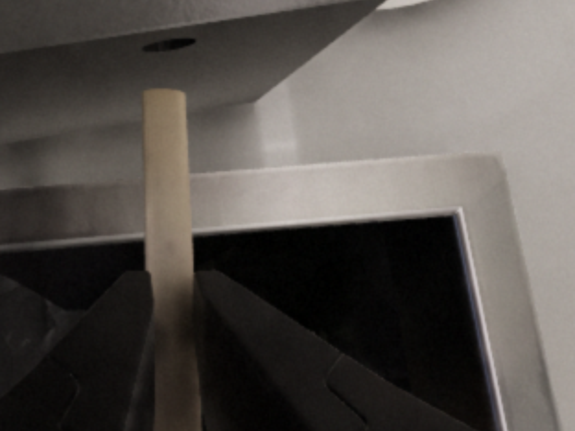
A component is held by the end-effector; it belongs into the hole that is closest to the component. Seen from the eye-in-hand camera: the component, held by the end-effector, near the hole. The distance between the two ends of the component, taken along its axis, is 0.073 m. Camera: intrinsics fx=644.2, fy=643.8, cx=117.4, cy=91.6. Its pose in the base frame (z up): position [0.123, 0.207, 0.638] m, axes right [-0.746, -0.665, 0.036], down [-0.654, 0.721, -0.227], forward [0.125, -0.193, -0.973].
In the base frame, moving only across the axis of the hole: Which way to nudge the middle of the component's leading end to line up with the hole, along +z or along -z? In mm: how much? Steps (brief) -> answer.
Move right ≈ 2.8 mm, along [-0.61, -0.78, 0.16]
Move to the far side ≈ -3.8 mm, along [-0.10, -0.13, -0.99]
z: 2.8 × 0.16 + -3.8 × -0.99 = 4.2 mm
=> +z, 4.2 mm

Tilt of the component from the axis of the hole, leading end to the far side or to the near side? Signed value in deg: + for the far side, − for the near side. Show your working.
If it were straight, the component would be seen about 78° from end-on
It's seen about 69° from end-on
Its tail end leans 78 - 69 = 9° to the near side, so its leading end points to the far side
=> 9

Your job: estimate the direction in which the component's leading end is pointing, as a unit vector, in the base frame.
[0.66, -0.74, -0.14]

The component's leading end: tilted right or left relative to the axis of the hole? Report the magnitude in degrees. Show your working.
Leading end at (163, 93)
50 mm back along its center line: (173, 384)
If it were straight, that would be at (219, 373)
The difference has a component of 45.1 px left
At about 6.03 px/mm, that's 45.1 / 6.03 = 7.5 mm
Its tail end leans asin(7.5 / 50) = 9° that way, so its leading end points right
=> Right, 9 degrees

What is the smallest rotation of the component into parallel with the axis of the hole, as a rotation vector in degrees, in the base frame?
[-5, -6, 10]

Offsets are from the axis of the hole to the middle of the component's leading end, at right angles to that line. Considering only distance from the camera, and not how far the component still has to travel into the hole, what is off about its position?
It is too far from the camera

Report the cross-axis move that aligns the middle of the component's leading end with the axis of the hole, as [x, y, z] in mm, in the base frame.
[-1.4, -1.7, 4.2]

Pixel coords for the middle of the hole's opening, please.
(168, 45)

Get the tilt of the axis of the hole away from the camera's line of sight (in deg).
74 degrees

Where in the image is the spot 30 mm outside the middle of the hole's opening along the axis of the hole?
(202, 207)

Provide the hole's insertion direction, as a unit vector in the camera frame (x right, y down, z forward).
[-0.18, -0.96, 0.22]

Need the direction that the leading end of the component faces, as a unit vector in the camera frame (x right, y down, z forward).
[-0.01, -0.93, 0.36]

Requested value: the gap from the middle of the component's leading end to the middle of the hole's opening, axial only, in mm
8.0 mm

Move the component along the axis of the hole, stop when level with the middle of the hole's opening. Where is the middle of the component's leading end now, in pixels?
(155, 53)
